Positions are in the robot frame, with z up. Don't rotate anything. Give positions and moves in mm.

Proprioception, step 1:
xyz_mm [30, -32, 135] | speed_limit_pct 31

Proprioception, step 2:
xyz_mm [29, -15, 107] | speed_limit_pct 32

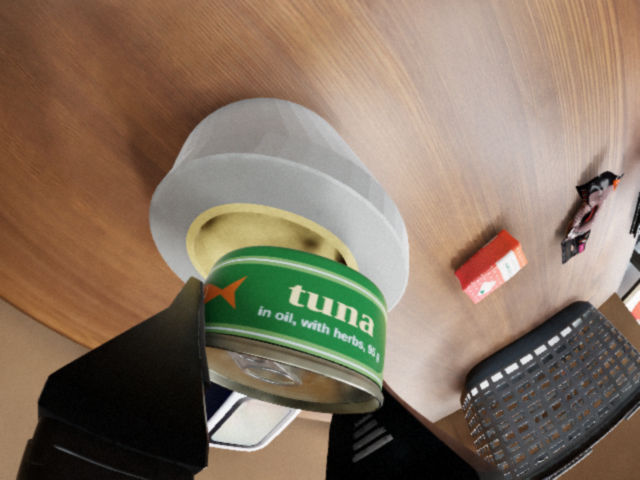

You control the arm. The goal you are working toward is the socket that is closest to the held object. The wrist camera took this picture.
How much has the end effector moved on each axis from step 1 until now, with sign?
[-1, 17, -28]
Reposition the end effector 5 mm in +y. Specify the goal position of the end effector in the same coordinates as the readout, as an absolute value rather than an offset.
[29, -10, 107]
